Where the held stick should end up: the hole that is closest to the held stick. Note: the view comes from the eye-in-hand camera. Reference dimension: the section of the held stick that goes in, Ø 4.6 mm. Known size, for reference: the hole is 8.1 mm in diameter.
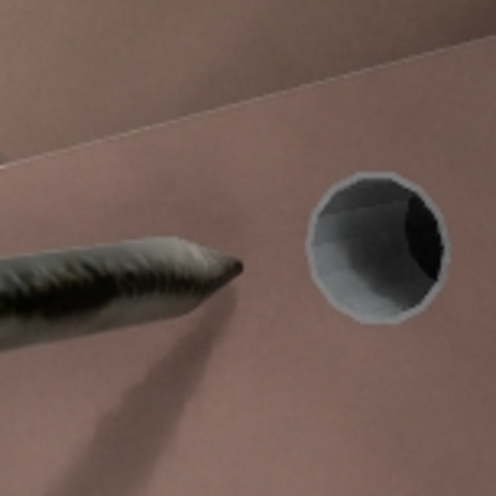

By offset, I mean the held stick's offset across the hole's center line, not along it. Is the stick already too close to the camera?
No
